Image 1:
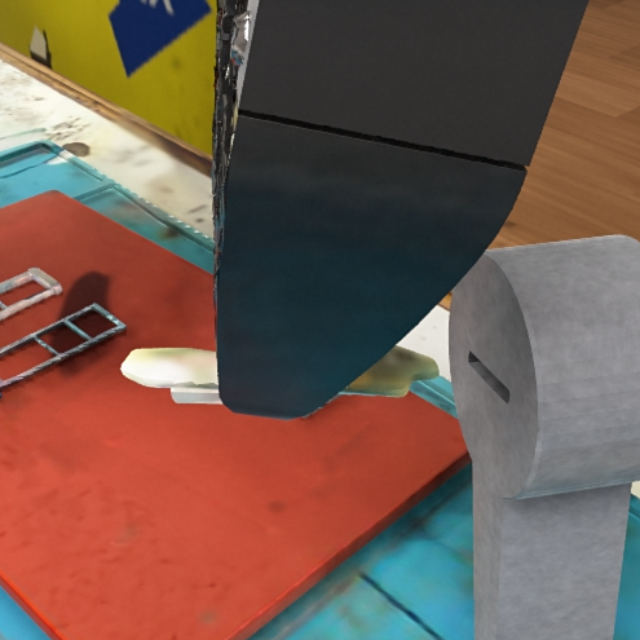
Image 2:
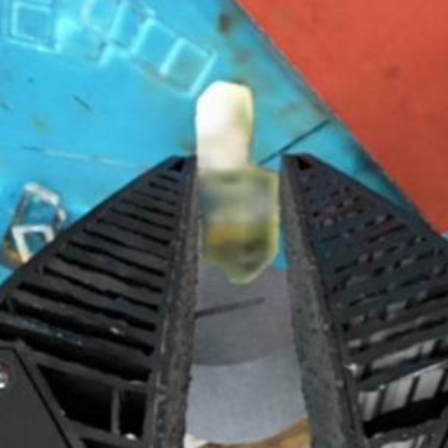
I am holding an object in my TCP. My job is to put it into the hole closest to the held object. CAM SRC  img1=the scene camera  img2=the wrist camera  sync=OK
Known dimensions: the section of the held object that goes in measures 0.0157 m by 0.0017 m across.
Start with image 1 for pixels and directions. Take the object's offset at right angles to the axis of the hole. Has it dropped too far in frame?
No

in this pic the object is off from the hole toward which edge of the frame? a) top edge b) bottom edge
a

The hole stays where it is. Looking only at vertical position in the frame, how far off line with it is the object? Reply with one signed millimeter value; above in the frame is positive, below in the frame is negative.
+2.4 mm

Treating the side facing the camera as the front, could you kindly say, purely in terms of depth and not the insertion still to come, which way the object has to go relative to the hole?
Toward the front

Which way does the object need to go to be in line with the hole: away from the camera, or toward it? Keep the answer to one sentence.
It needs to go toward the camera.

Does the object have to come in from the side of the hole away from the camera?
Yes

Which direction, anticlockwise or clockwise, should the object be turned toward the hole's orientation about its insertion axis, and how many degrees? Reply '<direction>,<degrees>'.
anticlockwise,8

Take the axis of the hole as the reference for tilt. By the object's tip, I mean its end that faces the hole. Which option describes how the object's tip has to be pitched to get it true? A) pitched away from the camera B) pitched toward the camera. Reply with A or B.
B

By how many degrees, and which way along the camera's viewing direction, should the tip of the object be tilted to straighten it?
4° toward the camera

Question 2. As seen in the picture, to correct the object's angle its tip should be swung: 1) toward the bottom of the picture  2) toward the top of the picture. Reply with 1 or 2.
2

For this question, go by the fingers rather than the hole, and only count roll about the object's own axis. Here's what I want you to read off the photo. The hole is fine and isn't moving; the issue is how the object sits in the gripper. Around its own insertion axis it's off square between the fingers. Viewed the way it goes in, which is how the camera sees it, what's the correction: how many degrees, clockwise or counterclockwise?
3 degrees clockwise

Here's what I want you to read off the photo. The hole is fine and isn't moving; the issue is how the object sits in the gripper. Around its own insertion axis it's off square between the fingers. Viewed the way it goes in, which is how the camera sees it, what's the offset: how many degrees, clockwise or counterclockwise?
3 degrees counterclockwise
